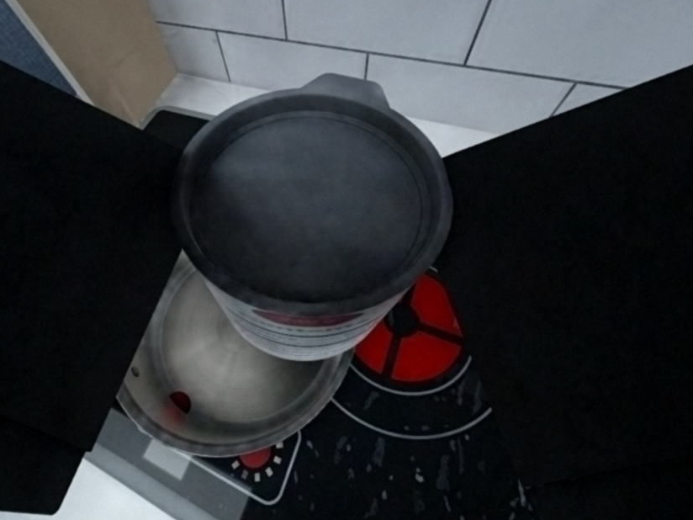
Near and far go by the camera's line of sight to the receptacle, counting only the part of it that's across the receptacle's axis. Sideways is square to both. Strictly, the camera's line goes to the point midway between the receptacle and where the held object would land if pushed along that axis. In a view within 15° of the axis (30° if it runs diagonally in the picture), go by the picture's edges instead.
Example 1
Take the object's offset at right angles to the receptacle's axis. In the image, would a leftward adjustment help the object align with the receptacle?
Yes
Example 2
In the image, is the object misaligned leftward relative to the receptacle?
No
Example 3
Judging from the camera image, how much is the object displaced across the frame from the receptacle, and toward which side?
30.8 mm toward the right
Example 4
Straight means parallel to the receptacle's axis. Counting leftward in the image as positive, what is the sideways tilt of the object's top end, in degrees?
-4.4°
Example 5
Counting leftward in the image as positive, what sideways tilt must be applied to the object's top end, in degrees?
4.4°
